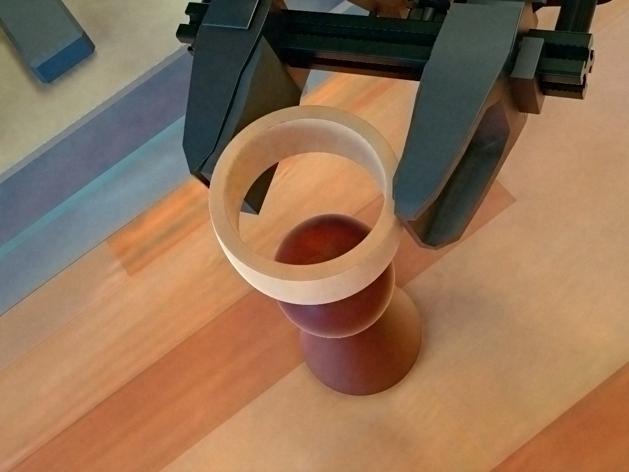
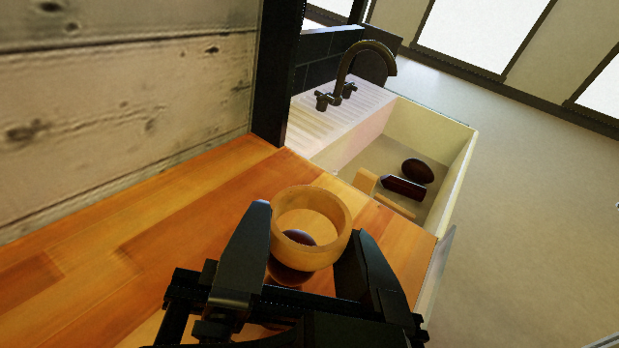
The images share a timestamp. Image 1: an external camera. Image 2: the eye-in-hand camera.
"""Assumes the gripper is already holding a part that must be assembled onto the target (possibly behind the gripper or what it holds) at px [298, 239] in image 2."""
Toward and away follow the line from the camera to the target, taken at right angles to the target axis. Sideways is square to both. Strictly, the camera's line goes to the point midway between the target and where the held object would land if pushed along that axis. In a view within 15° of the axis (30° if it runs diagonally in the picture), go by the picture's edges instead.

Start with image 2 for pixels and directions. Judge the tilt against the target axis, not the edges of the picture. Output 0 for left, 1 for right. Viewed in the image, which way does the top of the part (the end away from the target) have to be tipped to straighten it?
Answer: 1
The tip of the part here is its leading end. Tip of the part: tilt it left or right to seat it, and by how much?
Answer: Left by 3°
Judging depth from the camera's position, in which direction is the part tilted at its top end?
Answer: Toward the camera's position
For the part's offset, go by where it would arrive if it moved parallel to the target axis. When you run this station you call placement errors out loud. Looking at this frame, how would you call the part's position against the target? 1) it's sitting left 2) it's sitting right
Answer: 2
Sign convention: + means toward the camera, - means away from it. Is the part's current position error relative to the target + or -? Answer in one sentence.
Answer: The error is +.
